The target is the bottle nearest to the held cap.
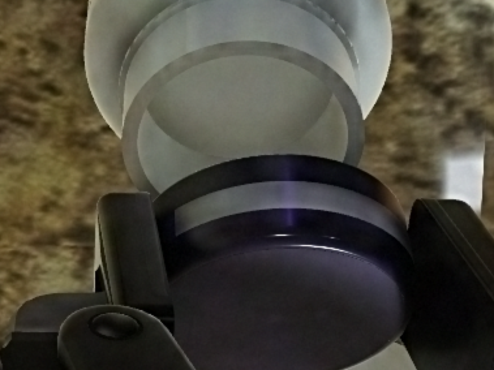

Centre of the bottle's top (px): (241, 143)
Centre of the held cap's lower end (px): (267, 236)
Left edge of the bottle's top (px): (121, 154)
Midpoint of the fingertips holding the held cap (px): (272, 251)
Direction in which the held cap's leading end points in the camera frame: [0.04, -0.79, 0.61]
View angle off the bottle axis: 36.5°
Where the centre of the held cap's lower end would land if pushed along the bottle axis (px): (265, 204)

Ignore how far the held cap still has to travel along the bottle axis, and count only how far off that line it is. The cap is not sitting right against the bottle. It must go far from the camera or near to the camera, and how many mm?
Near to the camera, by 12.1 mm.

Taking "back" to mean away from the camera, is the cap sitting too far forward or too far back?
too far back

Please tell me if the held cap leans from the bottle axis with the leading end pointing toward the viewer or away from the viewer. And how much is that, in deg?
13.5° toward
